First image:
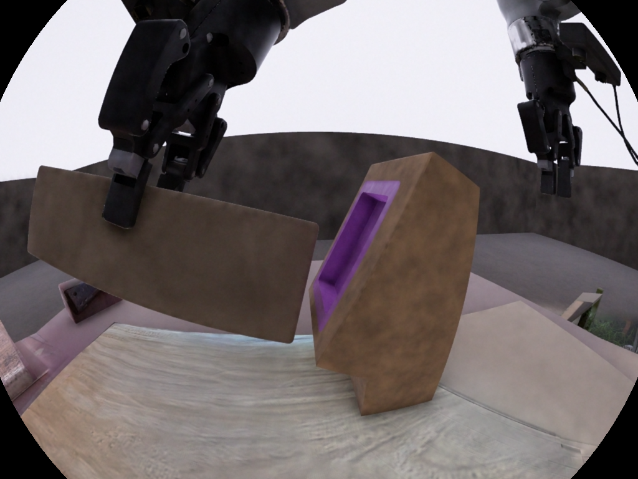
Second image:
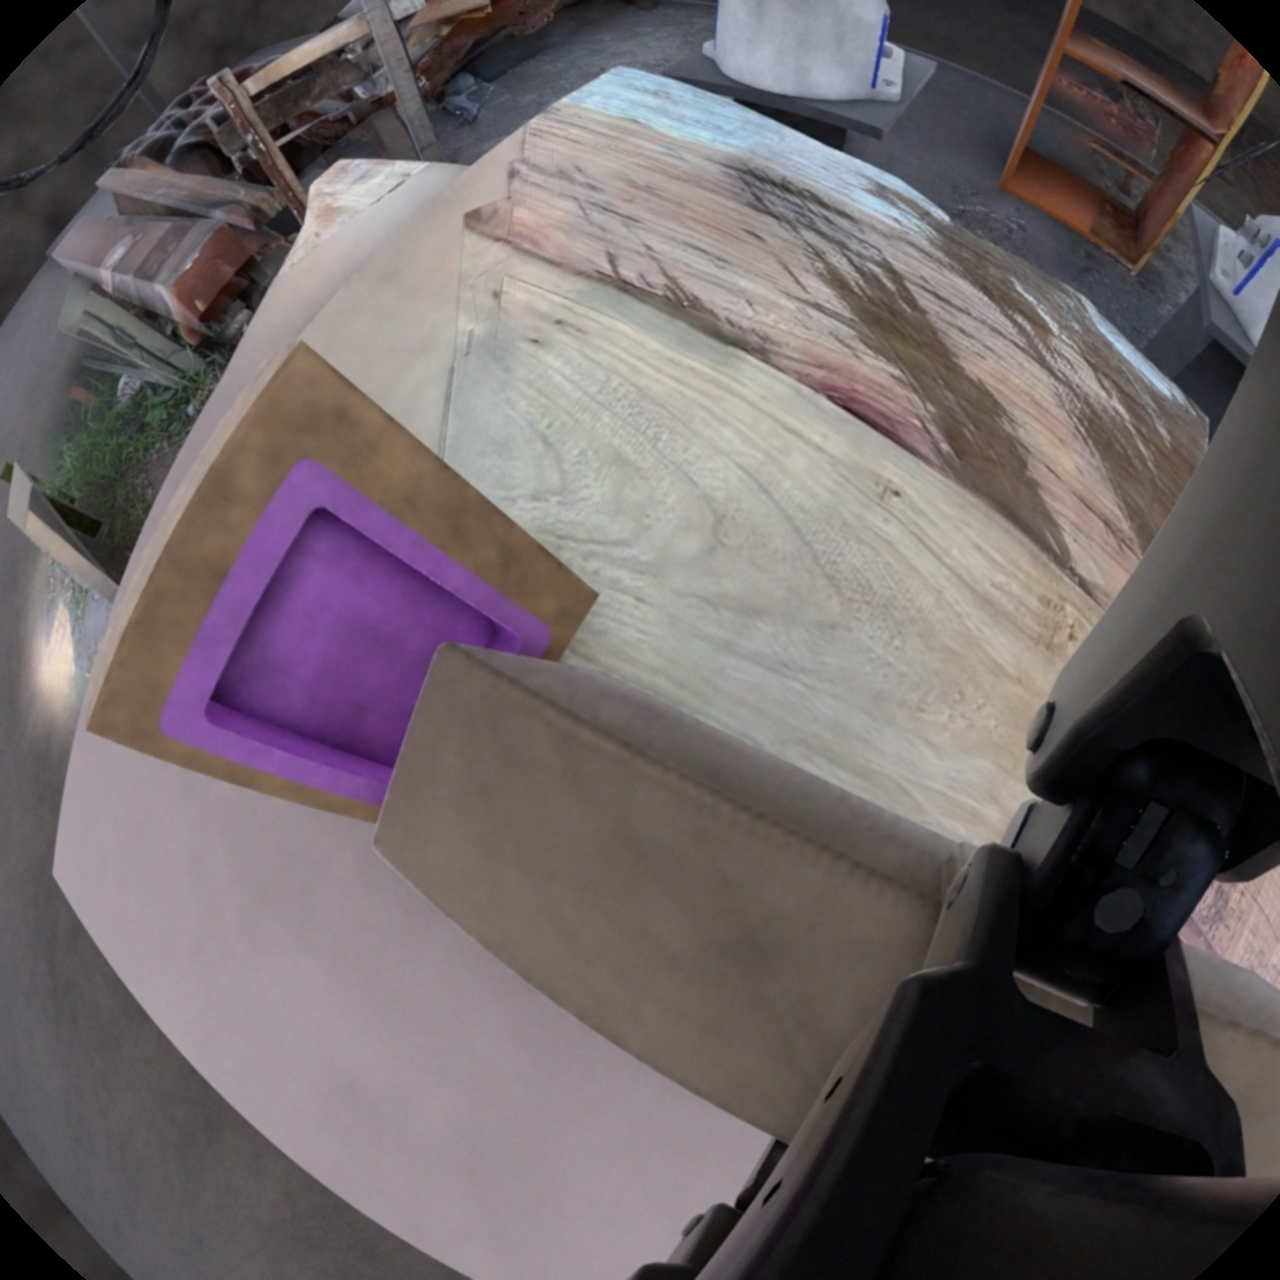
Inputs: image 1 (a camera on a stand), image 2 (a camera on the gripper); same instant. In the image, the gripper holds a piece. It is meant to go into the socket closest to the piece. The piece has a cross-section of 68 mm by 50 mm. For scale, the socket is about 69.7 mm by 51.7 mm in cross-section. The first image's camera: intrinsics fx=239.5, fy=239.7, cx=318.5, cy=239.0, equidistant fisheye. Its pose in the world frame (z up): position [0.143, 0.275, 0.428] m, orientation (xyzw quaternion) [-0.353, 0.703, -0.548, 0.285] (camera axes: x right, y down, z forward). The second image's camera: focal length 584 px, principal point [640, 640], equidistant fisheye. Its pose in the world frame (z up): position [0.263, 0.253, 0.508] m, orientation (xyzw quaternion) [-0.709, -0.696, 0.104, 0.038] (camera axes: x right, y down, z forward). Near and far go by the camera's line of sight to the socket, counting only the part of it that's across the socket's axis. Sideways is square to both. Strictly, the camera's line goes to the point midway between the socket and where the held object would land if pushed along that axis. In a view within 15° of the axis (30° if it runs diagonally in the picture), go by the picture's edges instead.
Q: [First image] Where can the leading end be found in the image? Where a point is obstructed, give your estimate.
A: [301, 278]
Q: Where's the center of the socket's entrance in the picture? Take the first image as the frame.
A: [347, 246]
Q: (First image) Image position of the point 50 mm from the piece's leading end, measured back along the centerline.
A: [222, 261]
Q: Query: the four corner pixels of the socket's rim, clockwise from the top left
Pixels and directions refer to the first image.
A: [362, 191], [389, 196], [325, 315], [318, 278]
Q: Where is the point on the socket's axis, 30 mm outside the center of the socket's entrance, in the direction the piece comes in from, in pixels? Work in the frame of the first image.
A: [301, 224]
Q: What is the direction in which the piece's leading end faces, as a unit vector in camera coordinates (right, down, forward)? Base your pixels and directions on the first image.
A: [0.96, 0.22, 0.18]
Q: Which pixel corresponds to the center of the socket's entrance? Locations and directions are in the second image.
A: [377, 674]
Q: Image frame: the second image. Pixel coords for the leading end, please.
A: [496, 746]
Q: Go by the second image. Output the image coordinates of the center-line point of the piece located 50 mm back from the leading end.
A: [665, 852]
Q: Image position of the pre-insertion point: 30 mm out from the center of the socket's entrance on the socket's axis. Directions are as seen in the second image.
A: [438, 735]
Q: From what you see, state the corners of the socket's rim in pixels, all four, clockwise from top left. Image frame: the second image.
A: [317, 500], [525, 639], [431, 798], [199, 719]
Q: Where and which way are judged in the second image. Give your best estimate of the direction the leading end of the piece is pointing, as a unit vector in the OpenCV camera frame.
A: [-0.82, -0.37, 0.43]
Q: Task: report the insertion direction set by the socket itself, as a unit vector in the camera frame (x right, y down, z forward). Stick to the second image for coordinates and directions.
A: [-0.72, -0.35, 0.60]
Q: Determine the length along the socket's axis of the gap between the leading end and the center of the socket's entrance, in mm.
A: 15.8 mm
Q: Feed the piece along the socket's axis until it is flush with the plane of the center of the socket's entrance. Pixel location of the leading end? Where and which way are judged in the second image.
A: [463, 718]
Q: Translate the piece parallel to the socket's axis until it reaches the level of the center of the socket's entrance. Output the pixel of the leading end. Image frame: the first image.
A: [324, 288]
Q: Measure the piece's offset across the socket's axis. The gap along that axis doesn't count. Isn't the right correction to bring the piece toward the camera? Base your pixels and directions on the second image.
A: Yes
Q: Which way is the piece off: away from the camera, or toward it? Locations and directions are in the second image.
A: away
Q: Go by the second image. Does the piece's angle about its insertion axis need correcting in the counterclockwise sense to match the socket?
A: No.
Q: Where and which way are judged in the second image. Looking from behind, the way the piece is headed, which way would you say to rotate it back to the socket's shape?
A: Clockwise.
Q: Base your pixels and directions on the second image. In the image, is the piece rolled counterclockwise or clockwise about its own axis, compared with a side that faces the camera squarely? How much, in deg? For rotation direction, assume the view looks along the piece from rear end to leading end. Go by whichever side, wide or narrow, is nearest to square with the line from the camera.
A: Counterclockwise, 21°
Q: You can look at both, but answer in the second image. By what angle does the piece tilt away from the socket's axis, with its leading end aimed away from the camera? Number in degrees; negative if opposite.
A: -10
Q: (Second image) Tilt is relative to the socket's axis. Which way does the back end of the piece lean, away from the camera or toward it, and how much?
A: Away from the camera, 10 degrees.
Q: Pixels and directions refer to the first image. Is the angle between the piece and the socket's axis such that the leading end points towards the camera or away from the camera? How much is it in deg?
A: 0°
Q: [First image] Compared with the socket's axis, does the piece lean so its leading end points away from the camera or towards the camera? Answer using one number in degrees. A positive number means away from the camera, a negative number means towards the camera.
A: 0
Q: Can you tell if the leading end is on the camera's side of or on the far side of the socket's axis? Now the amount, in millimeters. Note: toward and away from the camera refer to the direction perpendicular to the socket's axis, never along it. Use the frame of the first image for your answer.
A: Far side, 9.0 mm
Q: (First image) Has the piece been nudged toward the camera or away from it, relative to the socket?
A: Away from it
